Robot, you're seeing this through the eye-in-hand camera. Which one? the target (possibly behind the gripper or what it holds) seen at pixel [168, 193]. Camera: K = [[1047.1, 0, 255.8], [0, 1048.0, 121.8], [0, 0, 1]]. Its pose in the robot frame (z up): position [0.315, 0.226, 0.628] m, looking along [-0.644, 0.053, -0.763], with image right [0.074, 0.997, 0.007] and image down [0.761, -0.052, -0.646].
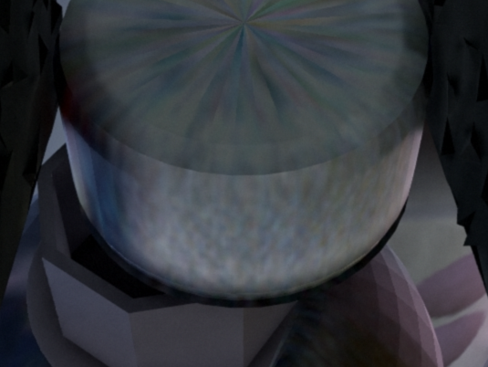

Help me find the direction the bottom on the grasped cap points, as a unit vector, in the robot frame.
[0.00, 0.00, -1.00]
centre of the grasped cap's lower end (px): (243, 161)
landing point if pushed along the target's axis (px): (243, 179)
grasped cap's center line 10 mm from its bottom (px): (242, 91)
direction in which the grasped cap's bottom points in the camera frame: [0.00, 0.65, 0.76]
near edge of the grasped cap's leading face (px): (254, 307)
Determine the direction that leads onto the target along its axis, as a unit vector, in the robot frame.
[0.00, 0.00, -1.00]
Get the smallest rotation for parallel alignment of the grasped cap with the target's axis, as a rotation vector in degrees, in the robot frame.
[0, 0, 0]
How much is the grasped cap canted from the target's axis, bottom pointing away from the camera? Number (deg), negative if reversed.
-0.2
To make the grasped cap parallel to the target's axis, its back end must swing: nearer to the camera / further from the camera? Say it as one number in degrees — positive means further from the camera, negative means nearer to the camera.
-0.2
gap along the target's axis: 3 mm
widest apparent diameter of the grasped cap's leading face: 336 px
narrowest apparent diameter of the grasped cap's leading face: 263 px
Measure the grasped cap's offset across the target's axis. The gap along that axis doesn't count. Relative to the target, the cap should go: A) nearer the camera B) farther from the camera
A
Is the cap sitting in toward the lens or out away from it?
out
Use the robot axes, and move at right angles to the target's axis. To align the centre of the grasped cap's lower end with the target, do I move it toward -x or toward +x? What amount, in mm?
1 mm +x
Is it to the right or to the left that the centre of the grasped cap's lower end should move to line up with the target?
left
